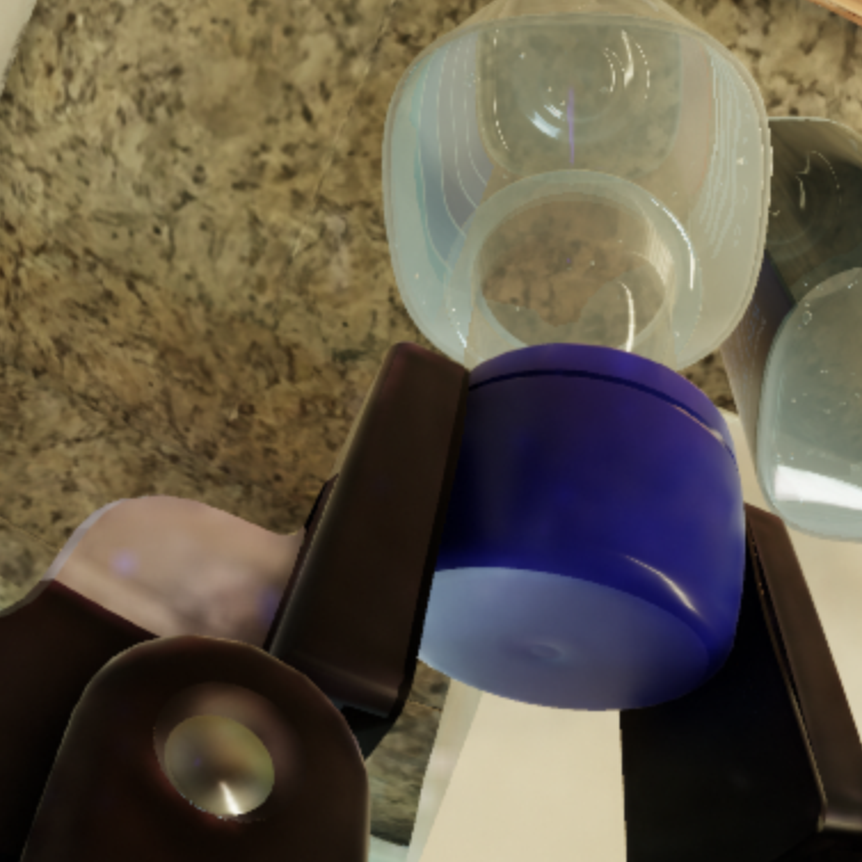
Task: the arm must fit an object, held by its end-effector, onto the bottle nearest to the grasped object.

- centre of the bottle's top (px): x=569, y=373
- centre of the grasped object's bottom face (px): x=585, y=448
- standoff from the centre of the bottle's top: 0.010 m
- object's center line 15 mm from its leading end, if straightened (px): x=582, y=561
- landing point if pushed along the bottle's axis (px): x=585, y=391
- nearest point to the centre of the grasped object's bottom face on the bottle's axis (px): x=566, y=430
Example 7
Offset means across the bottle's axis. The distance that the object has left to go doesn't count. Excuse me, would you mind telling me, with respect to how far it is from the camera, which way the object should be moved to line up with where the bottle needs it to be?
Nearer the camera
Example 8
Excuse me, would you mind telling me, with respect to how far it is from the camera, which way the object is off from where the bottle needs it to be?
Too far from the camera
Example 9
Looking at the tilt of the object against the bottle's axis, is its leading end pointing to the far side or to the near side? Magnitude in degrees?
12° to the near side
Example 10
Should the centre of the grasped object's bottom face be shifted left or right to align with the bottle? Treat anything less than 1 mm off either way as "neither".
left
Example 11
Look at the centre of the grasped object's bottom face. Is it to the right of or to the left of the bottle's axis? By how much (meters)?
0.002 m right
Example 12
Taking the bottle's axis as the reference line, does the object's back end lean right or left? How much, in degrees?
7° left
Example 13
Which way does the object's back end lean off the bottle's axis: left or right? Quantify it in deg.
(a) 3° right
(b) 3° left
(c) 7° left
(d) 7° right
c
